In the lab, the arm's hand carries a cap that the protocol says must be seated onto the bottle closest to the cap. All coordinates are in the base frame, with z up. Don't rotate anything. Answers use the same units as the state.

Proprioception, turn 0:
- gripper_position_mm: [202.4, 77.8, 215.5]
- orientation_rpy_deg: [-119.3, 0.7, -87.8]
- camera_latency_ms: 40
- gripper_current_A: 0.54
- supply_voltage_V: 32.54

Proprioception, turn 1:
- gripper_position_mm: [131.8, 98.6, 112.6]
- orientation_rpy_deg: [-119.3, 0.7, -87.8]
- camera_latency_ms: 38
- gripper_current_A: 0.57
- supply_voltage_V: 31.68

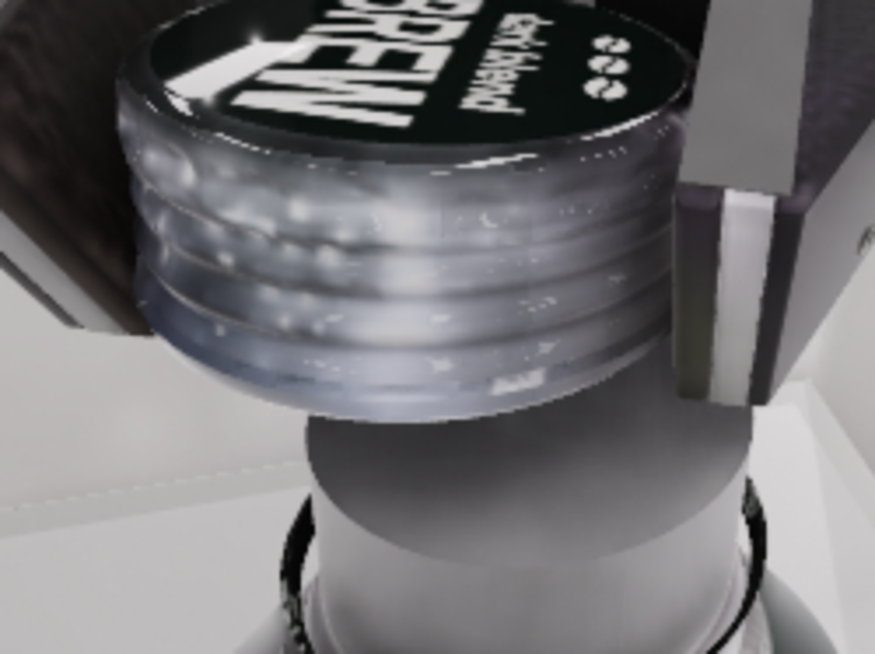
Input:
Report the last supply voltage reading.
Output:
31.68 V
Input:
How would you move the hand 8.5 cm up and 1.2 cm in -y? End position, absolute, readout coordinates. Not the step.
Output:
[131.8, 86.6, 197.6]
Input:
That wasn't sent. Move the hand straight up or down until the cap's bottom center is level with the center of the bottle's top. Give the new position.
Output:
[131.8, 98.6, 102.9]
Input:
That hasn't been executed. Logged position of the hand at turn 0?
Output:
[202.4, 77.8, 215.5]
